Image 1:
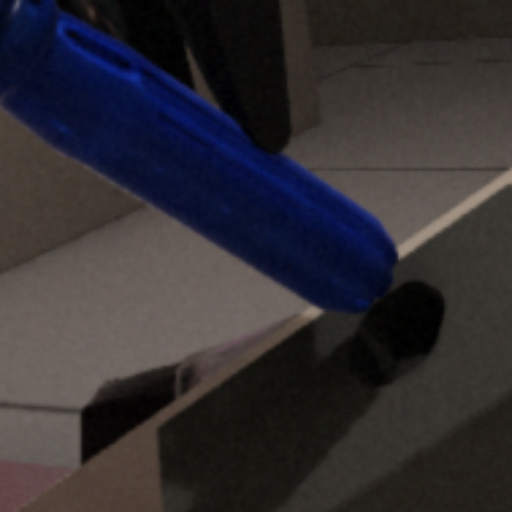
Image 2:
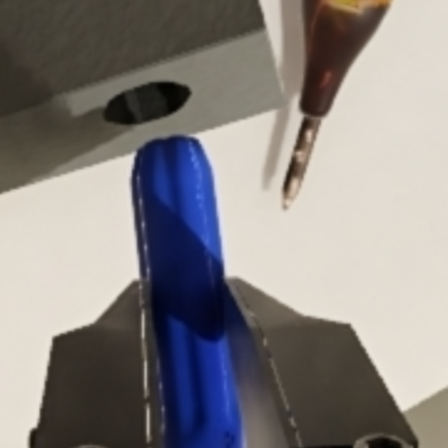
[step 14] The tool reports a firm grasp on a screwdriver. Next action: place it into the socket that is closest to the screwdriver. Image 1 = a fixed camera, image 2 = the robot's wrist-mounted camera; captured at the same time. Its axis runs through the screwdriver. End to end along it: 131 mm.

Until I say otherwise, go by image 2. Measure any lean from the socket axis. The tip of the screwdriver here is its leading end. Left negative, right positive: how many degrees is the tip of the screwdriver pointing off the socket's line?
7°

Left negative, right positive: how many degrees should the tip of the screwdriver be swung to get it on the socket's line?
-7°

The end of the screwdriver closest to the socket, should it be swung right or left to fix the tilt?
It should be swung left.

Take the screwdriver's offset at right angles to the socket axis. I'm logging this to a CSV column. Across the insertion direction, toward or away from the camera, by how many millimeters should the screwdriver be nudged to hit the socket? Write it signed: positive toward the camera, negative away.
-2.3

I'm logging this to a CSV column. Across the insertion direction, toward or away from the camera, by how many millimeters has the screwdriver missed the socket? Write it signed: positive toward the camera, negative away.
2.3

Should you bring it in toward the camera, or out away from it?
Out away from it

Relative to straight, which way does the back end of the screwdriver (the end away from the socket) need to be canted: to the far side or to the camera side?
Camera side

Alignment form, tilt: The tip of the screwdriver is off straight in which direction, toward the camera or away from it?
The tip is off straight by 6° toward the camera.

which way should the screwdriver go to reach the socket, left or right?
left

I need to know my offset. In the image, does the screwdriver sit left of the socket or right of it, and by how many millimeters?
Right of it, 2.1 mm
